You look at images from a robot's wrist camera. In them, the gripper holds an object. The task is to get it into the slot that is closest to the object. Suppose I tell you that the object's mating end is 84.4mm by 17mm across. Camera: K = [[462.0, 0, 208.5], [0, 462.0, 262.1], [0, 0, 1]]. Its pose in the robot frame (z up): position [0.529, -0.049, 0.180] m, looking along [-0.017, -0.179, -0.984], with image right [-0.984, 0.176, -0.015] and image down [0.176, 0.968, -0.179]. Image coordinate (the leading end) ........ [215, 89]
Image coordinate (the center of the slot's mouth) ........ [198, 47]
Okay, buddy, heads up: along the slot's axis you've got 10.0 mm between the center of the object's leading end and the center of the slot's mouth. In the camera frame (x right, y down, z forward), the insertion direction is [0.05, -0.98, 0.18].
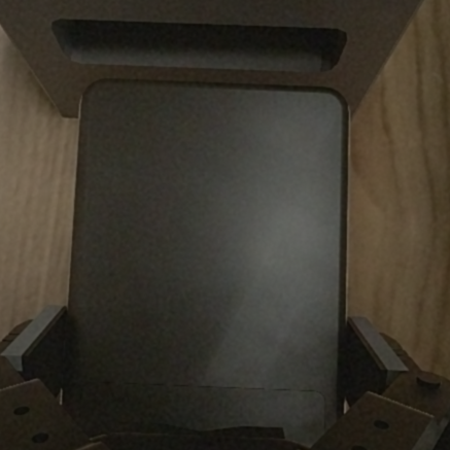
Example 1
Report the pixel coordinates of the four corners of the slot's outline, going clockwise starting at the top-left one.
[45, 18], [352, 29], [333, 72], [68, 62]

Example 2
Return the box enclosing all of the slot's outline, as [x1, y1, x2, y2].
[45, 18, 352, 72]

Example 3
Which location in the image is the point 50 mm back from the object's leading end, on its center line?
[209, 243]

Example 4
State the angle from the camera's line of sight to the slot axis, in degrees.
55°

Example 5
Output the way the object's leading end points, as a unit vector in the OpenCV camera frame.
[0.04, -1.00, 0.08]

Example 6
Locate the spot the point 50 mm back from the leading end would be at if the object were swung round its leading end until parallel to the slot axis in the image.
[207, 240]

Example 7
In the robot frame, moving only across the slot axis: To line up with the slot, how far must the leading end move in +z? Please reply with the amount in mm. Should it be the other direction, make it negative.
7

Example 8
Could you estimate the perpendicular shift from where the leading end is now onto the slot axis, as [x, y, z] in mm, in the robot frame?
[5.6, -1.3, 6.8]

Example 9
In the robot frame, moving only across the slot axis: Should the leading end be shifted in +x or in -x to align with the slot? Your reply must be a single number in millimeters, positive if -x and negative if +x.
-6

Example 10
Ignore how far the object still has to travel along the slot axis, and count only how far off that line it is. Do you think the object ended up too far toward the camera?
No

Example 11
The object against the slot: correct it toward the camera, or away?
toward the camera

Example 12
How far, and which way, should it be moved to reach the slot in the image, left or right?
6 mm left

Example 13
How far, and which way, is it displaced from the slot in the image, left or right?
6 mm right

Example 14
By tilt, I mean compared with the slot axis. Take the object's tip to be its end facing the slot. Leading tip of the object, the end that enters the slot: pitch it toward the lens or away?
Away

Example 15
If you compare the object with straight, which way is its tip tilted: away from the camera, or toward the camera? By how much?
Toward the camera, 6 degrees

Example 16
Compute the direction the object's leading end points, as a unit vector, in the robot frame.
[-0.22, -0.97, 0.10]

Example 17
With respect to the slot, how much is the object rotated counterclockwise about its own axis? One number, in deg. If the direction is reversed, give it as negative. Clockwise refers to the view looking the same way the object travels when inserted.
-1

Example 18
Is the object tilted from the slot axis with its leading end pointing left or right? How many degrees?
left, 1°

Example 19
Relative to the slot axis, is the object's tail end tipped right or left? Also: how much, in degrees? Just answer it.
right, 1°

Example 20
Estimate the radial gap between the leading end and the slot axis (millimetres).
9 mm
